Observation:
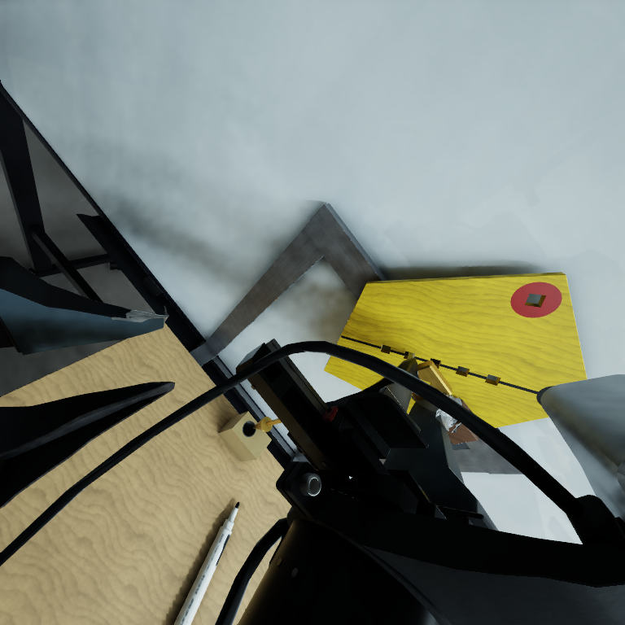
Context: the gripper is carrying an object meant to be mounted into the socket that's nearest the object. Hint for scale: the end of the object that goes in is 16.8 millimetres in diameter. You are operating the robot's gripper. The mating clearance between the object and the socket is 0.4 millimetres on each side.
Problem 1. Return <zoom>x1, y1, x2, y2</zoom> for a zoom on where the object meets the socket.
<zoom>220, 370, 320, 470</zoom>
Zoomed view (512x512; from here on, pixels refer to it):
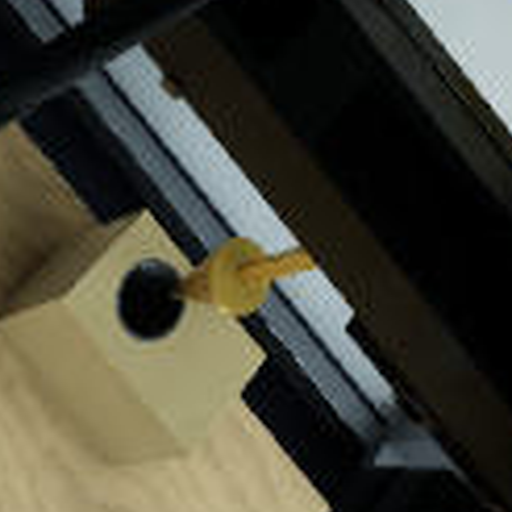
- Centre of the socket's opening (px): (151, 299)
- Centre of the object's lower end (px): (173, 293)
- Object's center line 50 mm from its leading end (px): (277, 265)
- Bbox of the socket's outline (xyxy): [119, 262, 183, 338]
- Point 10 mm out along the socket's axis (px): (169, 294)
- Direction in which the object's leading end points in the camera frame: [-0.63, 0.44, 0.64]
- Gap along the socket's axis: 7.7 mm
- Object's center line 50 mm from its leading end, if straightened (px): (272, 262)
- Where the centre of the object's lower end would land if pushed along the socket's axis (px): (159, 297)
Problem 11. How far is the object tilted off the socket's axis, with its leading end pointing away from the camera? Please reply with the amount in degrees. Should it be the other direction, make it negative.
-1
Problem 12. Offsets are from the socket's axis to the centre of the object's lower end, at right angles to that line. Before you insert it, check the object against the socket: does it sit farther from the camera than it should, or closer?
Farther
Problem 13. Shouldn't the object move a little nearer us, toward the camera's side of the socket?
Yes
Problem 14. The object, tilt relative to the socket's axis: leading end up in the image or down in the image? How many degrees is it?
Up, 1°
